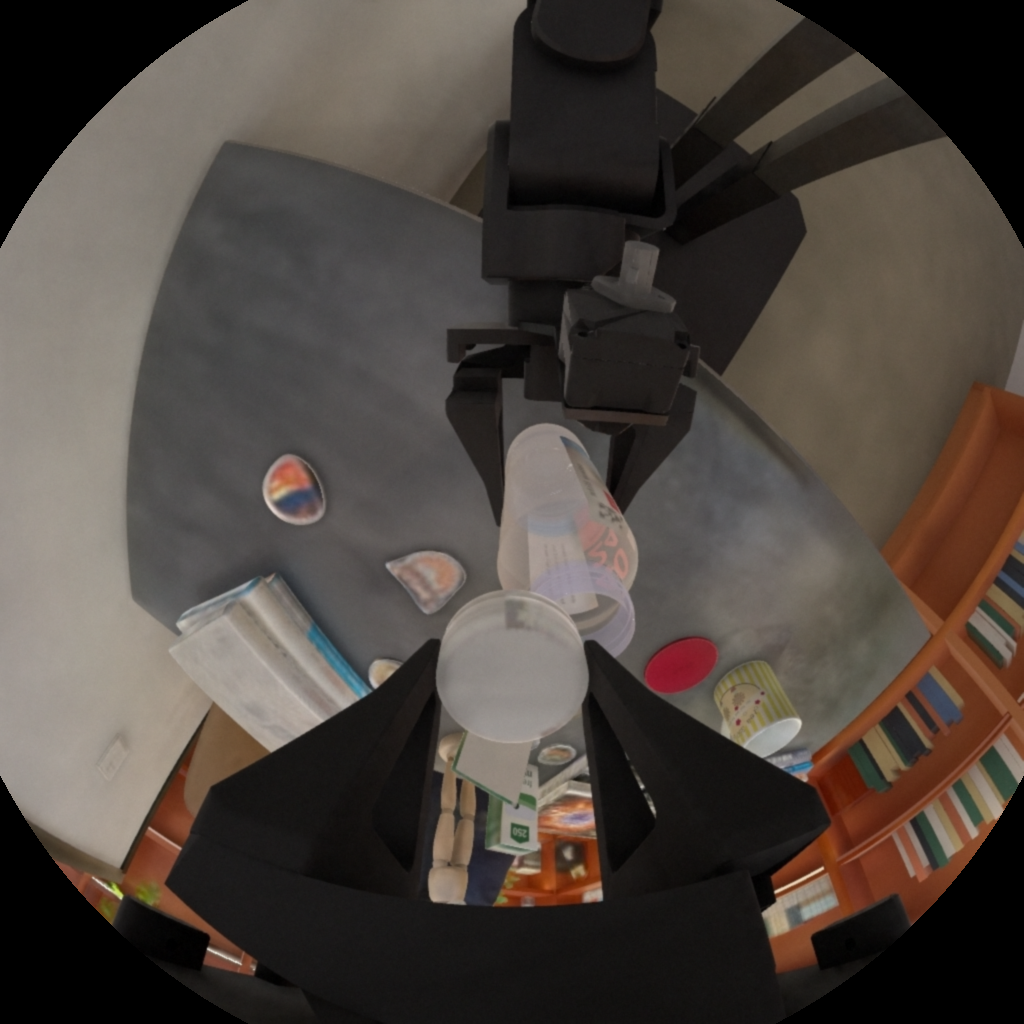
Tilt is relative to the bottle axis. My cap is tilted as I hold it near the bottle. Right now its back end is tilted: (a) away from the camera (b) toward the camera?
b
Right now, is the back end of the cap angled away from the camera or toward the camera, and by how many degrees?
Toward the camera, 17 degrees
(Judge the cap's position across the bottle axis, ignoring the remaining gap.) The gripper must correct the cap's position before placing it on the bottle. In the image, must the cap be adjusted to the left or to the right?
To the right
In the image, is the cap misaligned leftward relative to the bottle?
Yes
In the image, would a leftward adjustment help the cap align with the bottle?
No
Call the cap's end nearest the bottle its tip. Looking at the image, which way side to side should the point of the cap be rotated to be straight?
Right
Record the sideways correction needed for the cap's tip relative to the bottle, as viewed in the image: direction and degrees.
Right, 3°
